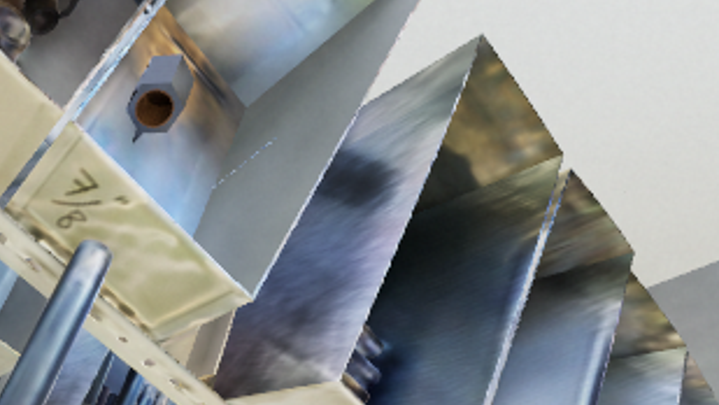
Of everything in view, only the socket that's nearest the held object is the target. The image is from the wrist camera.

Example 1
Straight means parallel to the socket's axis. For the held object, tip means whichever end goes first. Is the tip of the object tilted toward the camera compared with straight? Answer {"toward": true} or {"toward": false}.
{"toward": true}
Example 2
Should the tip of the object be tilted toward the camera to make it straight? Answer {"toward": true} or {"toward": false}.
{"toward": false}
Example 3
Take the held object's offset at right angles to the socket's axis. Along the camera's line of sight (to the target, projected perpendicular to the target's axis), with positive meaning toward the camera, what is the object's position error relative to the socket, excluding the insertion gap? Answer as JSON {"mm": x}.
{"mm": 6}
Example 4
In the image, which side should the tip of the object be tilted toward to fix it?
Left
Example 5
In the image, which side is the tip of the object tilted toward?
Right
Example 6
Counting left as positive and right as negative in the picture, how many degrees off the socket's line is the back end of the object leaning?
4°
